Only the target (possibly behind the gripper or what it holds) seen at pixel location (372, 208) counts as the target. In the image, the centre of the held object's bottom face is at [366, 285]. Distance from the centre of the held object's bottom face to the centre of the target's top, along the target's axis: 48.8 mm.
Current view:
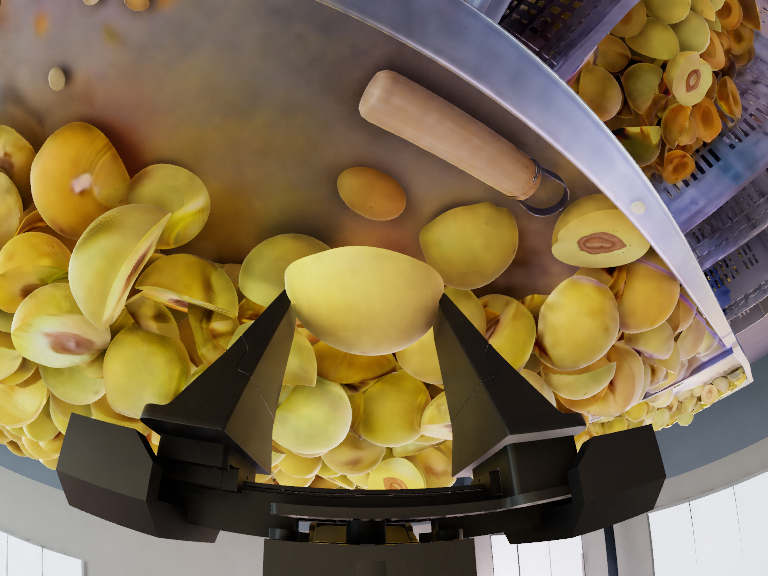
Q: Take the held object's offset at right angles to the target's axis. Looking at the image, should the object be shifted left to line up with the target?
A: No
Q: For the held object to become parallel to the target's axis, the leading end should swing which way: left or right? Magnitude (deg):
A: 1° left
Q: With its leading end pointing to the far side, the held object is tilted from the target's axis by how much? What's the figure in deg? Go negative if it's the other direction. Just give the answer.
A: -11
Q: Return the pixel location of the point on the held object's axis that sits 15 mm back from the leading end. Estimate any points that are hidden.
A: [366, 319]
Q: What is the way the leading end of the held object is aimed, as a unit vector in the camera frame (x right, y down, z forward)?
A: [-0.02, -0.91, 0.41]
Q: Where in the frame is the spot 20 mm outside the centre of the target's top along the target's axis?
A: [373, 236]
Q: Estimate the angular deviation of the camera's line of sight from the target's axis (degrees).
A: 42
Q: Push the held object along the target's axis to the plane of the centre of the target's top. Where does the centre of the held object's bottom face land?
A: [364, 208]
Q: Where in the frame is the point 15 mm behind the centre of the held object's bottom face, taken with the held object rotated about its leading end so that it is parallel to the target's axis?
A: [367, 316]
